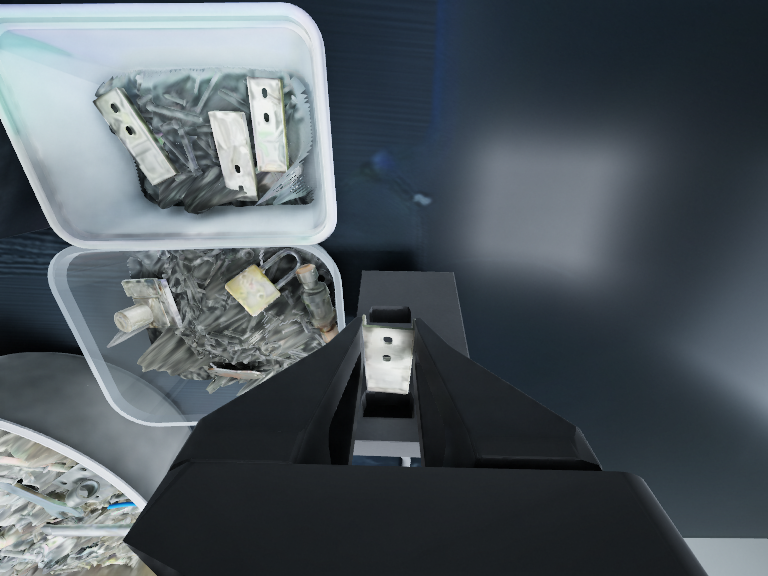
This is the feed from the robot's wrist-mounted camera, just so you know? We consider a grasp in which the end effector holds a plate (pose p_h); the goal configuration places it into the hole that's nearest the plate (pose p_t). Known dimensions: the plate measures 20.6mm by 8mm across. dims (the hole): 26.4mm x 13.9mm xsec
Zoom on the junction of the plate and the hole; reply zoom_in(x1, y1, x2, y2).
zoom_in(330, 320, 480, 470)
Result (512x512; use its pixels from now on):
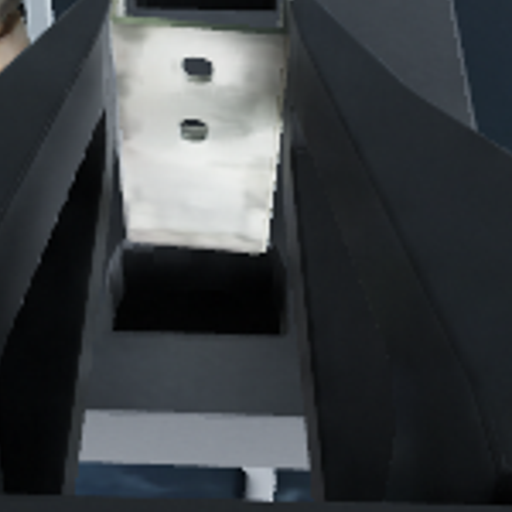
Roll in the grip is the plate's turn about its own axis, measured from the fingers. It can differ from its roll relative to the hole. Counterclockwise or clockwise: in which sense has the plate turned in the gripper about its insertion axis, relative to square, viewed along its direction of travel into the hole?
Clockwise
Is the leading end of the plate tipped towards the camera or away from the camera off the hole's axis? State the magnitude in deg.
1° away
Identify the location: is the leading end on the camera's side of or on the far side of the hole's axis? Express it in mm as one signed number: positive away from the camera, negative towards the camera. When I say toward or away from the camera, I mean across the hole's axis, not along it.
8
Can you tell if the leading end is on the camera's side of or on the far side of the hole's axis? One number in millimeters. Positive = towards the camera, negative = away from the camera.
-8
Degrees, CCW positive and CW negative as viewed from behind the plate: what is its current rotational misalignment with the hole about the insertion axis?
-4°
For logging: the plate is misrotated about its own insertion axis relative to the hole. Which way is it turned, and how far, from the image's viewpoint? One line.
clockwise 4 degrees
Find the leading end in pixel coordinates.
[198, 223]
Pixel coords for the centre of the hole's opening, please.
[196, 285]
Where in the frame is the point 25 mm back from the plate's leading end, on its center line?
[199, 137]
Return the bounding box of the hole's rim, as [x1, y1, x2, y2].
[103, 238, 288, 336]
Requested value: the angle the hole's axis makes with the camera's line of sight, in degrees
24
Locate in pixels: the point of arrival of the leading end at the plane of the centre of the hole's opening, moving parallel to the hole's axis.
[198, 232]
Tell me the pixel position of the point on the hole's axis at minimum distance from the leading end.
[196, 277]
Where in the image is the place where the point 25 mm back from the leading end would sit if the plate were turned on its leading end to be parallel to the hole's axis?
[198, 133]
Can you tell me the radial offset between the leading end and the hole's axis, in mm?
8
